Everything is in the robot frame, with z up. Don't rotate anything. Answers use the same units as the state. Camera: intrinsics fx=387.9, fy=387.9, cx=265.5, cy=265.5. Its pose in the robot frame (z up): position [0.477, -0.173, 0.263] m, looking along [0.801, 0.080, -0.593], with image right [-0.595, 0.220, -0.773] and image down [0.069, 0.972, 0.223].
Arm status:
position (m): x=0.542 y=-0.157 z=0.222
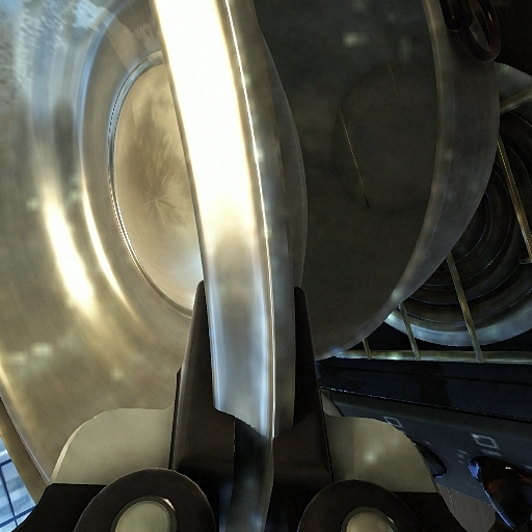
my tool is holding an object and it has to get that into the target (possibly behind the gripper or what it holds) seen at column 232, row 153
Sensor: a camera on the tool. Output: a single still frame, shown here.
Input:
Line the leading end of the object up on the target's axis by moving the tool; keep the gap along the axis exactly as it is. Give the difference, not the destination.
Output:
x=-0.012 y=-0.014 z=0.000
